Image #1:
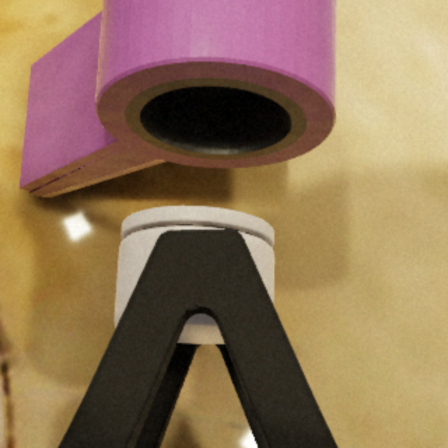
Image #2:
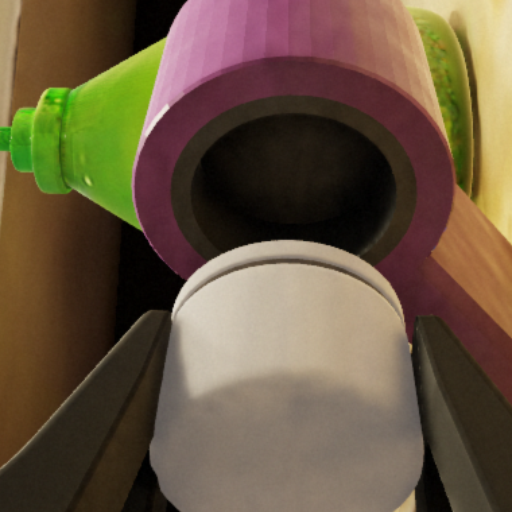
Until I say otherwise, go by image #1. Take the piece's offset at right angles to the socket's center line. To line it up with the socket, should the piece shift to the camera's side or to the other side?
the other side
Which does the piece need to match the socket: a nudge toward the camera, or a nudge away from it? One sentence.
It needs a nudge away from the camera.
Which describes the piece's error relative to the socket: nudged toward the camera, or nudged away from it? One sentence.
It's nudged toward the camera.
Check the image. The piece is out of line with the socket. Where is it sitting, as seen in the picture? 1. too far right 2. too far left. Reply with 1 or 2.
2
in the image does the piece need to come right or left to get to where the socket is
right
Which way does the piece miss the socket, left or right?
left
